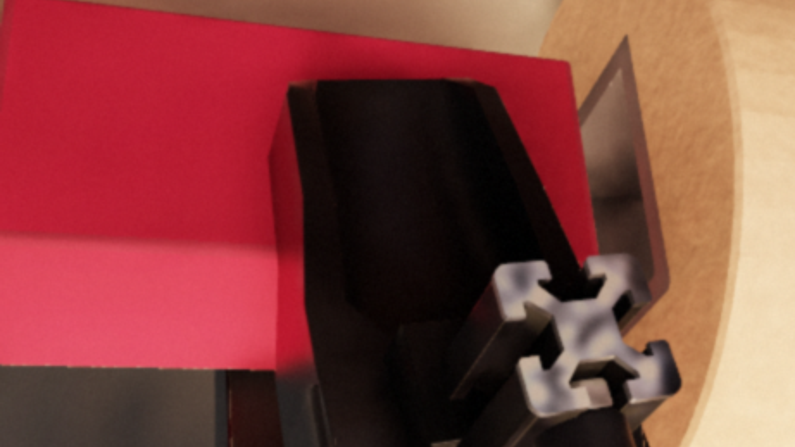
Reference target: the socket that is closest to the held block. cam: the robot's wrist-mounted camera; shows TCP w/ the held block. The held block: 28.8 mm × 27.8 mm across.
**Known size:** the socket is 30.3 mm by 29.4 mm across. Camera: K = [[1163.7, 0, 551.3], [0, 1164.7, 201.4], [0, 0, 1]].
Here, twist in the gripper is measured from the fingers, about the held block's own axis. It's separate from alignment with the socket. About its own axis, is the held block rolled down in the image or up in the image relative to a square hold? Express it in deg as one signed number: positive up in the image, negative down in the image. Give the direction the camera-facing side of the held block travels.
-1

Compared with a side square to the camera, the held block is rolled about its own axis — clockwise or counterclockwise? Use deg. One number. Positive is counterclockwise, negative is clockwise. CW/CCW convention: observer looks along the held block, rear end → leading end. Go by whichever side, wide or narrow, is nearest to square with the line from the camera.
+31

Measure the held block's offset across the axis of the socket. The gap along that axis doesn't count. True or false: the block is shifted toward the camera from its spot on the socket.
True

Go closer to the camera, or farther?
Farther.

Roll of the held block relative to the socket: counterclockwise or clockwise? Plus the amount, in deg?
0 deg

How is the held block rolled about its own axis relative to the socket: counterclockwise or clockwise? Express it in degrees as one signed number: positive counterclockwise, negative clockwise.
0

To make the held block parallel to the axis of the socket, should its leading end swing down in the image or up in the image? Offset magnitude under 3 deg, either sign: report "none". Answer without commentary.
none
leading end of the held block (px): (545, 223)
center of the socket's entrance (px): (590, 228)
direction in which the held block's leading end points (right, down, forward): [0.93, 0.07, 0.36]
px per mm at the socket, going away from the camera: 2.9
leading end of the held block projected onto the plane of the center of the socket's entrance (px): (612, 230)
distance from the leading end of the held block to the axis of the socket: 7.3 mm
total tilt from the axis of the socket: 2 deg
